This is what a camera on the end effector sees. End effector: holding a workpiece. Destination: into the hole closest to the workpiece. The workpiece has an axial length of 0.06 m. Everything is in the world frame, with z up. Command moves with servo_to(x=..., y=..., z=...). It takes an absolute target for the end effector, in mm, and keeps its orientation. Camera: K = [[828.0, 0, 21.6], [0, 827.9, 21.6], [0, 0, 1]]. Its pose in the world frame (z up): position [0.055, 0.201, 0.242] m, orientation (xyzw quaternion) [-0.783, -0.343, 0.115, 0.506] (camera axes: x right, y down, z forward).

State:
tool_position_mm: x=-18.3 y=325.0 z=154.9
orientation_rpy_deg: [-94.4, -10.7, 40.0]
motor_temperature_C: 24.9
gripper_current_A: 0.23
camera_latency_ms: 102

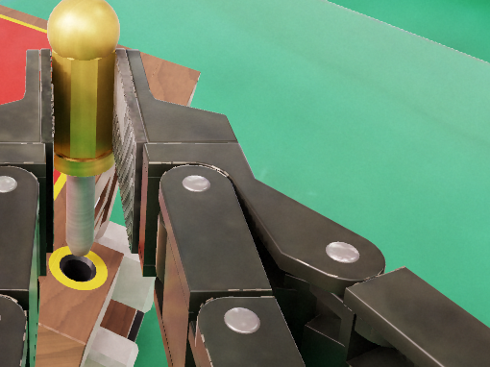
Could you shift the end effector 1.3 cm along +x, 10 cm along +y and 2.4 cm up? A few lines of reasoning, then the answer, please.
Now at x=-18.3 y=325.0 z=154.9
Move by x=13.0 y=100.0 z=24.0
x: -18.3 + 13.0 = -5.3
y: 325.0 + 100.0 = 425.0
z: 154.9 + 24.0 = 178.9
Final answer: servo_to(x=-5.3, y=425.0, z=178.9)

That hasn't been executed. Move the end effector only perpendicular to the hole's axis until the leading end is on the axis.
servo_to(x=-17.0, y=323.8, z=154.9)
